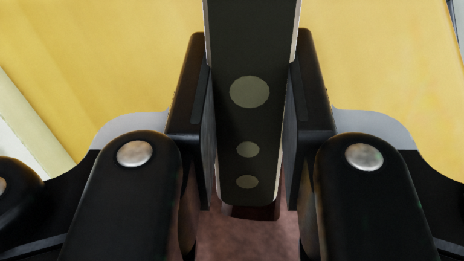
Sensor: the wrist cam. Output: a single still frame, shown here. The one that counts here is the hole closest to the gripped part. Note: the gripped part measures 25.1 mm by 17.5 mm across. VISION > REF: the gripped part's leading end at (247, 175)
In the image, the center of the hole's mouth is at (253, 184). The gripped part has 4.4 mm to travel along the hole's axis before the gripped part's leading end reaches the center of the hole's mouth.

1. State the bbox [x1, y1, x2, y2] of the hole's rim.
[219, 151, 282, 223]
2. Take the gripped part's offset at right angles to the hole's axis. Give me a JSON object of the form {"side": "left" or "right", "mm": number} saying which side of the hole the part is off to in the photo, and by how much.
{"side": "left", "mm": 2}
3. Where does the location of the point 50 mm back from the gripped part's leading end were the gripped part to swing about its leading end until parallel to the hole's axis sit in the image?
(251, 39)
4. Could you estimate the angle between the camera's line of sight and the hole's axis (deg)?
34°
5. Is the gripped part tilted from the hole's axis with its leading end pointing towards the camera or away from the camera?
Towards
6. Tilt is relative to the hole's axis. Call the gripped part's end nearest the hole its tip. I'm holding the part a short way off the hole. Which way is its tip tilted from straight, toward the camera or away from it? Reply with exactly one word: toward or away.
toward
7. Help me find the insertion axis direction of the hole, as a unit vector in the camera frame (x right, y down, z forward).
[0.01, 0.68, 0.73]
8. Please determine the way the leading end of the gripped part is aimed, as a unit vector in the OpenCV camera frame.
[0.02, 0.72, 0.69]
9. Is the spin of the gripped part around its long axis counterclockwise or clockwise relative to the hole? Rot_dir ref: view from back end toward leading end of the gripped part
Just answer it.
Counterclockwise
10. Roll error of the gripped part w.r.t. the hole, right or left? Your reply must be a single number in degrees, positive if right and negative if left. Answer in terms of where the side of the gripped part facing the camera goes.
5
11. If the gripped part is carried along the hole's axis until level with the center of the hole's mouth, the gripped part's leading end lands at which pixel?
(246, 183)
